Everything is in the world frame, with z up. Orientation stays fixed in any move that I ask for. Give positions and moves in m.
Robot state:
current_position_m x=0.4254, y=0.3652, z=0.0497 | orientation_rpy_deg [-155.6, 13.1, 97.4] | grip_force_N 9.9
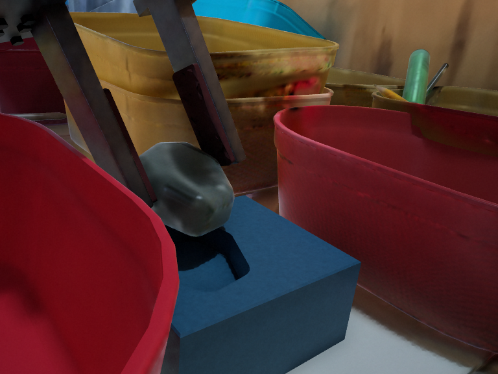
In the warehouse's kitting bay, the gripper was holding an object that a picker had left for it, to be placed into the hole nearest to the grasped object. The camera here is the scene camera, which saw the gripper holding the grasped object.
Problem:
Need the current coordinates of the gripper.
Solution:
x=0.4254, y=0.3652, z=0.0497
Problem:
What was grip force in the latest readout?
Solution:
9.9 N
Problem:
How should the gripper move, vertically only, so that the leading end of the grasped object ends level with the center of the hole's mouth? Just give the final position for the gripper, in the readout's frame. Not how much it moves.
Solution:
x=0.4254, y=0.3652, z=0.0436
